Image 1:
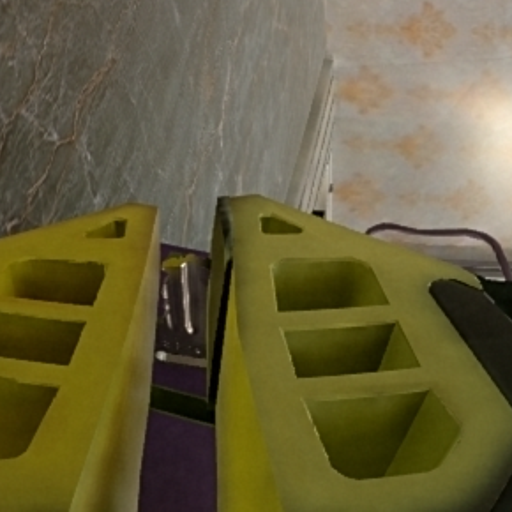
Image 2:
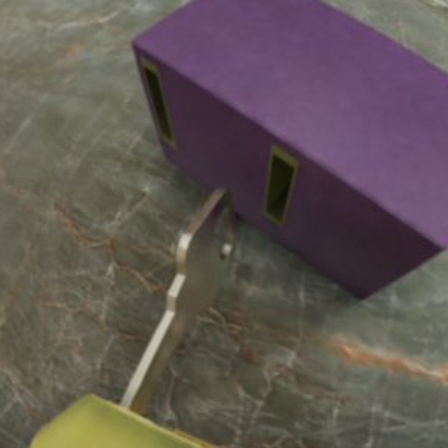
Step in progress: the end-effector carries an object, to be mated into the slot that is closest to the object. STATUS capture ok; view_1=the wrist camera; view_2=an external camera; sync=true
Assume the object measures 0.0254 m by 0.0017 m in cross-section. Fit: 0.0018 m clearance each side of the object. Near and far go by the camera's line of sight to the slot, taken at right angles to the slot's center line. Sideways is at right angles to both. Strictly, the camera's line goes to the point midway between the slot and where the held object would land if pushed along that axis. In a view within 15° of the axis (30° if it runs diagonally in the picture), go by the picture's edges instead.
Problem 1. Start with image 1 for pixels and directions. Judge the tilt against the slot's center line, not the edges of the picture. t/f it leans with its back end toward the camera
true

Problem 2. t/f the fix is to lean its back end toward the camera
false

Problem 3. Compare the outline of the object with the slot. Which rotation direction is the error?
Counterclockwise

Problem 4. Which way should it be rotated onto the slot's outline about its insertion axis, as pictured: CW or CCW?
CW

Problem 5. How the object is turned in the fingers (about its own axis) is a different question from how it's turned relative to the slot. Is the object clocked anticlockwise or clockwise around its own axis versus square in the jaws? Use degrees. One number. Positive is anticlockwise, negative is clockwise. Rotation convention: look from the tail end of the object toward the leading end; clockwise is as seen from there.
-9

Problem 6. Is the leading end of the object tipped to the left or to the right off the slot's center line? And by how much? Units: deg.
2° left

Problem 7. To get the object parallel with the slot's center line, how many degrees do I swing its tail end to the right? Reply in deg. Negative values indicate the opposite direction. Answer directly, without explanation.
-2

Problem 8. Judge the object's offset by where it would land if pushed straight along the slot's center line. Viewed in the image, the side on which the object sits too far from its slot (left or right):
Right

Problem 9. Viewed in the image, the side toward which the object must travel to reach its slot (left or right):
Left
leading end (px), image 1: [192, 364]
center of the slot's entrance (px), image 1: [168, 401]
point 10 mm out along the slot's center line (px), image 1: [161, 376]
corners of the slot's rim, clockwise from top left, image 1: [113, 374], [237, 407], [228, 428], [102, 392]
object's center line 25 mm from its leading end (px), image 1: [191, 323]
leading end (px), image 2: [231, 214]
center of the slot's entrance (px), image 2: [277, 192]
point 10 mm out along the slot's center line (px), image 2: [251, 224]
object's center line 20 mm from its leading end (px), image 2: [188, 296]
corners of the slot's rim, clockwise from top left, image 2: [272, 153], [294, 168], [281, 222], [265, 210]
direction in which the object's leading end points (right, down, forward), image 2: [0.29, -0.70, 0.65]
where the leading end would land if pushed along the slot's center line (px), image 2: [268, 172]
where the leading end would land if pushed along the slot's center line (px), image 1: [199, 396]
